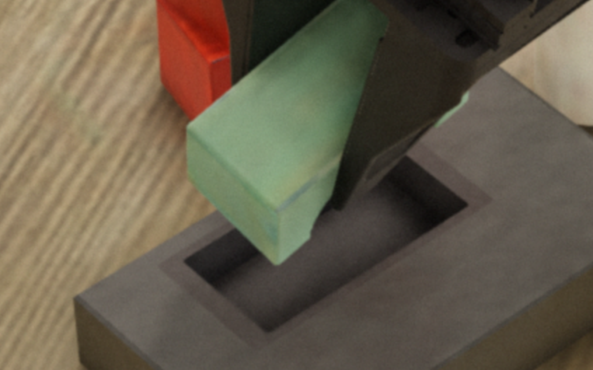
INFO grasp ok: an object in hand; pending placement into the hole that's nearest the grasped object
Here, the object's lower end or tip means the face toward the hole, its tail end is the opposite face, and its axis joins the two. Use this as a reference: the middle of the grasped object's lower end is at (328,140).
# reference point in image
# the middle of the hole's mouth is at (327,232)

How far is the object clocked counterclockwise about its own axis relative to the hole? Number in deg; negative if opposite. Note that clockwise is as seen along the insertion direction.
3
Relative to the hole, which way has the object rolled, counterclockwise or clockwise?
counterclockwise
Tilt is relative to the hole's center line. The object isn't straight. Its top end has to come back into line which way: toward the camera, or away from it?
away
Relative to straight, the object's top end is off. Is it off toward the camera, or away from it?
toward
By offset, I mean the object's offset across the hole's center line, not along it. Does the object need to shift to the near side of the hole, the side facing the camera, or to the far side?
near
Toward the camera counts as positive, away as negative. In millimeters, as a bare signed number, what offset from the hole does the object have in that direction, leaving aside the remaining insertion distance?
-1
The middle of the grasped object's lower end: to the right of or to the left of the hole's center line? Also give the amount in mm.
right, 1 mm
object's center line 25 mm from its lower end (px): (329,92)
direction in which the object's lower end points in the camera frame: [-0.05, 0.42, 0.90]
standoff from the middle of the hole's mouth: 29 mm
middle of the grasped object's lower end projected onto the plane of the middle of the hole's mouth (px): (331,229)
